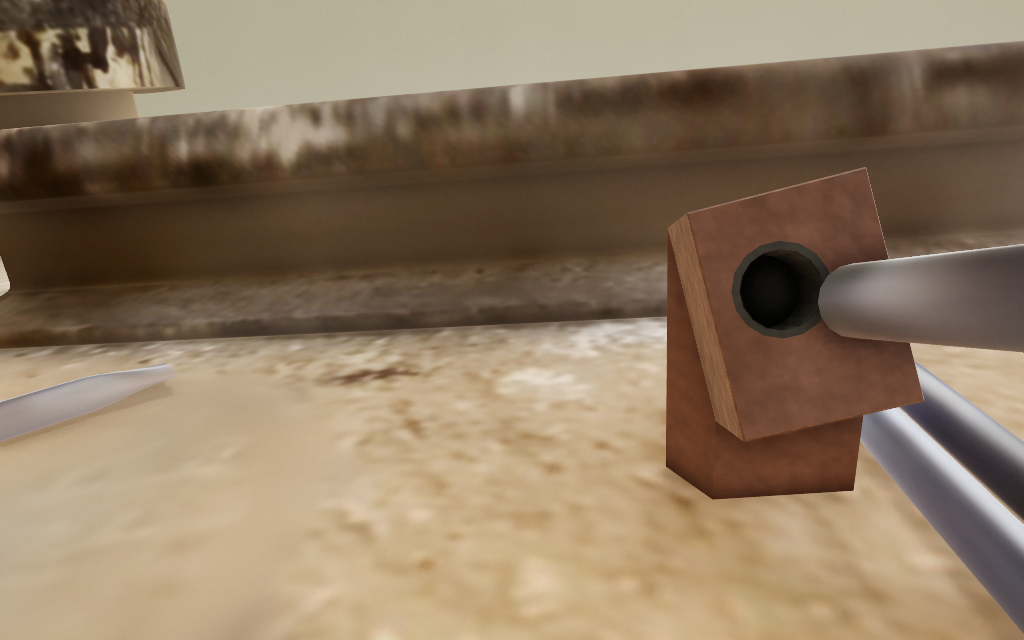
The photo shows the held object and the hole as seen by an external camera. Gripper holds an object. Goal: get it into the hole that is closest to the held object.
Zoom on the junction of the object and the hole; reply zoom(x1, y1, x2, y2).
zoom(634, 70, 1024, 460)
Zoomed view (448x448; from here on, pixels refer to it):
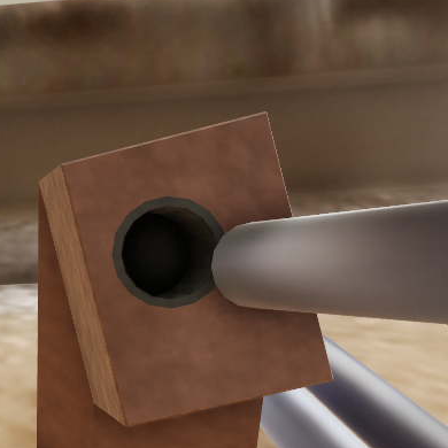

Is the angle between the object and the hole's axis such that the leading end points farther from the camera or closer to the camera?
Closer

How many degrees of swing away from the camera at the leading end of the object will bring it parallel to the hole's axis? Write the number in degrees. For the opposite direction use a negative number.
8

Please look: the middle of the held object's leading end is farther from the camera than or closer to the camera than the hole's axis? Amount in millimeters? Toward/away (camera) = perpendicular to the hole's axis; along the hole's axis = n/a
Farther, 8 mm

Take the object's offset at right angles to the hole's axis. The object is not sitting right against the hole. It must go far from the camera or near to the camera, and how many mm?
Near to the camera, by 8 mm.
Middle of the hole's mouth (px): (169, 252)
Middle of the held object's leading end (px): (252, 265)
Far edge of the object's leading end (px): (294, 262)
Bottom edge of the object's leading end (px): (254, 307)
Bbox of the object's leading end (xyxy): [211, 222, 294, 307]
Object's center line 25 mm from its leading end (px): (407, 262)
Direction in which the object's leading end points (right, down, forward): [-0.05, -0.02, 1.00]
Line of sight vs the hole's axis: 19°
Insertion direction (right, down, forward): [0.09, -0.02, 1.00]
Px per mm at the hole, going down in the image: 6.8
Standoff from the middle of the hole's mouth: 8 mm
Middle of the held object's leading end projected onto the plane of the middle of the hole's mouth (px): (225, 266)
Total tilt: 8°
